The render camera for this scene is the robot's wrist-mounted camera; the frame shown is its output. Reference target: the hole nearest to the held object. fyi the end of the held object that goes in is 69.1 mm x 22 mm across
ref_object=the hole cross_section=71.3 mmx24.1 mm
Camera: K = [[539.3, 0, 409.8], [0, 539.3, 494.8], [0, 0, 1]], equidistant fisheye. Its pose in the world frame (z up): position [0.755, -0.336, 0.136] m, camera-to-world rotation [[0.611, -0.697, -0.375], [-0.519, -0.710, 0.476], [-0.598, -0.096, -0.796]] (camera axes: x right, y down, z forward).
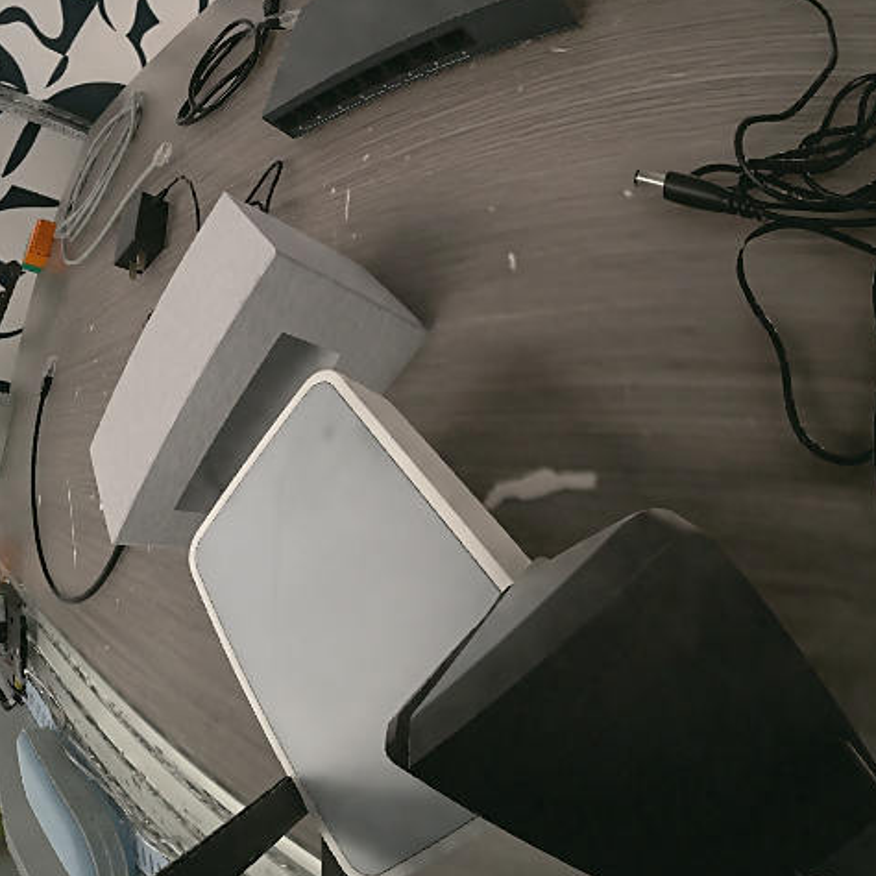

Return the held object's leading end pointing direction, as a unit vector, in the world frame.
[-0.06, 1.00, -0.03]
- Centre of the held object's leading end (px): (274, 471)
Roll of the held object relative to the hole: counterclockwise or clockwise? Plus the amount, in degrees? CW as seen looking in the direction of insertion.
Clockwise, 6°
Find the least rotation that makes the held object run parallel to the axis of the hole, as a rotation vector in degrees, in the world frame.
[2, 0, -3]
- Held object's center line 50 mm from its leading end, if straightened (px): (361, 622)
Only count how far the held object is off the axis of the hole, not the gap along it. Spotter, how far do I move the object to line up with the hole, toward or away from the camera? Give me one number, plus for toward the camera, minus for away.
-9.3 mm
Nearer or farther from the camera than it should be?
nearer
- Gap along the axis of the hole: 24.4 mm
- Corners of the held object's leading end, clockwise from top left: (315, 367), (368, 396), (245, 552), (188, 543)
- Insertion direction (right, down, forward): [-0.52, -0.71, 0.48]
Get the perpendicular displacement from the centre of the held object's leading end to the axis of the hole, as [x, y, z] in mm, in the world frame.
[-6.4, 0.0, -6.8]
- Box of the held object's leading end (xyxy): [188, 367, 368, 552]
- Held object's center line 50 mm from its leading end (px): (363, 615)
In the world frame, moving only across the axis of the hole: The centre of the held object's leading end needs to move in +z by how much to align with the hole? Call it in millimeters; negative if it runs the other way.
-6.8
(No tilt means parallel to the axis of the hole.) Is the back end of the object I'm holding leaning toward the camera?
Yes.
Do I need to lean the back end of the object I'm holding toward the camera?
No.
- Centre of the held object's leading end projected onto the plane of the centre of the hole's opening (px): (244, 415)
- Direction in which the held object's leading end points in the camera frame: [-0.53, -0.67, 0.52]
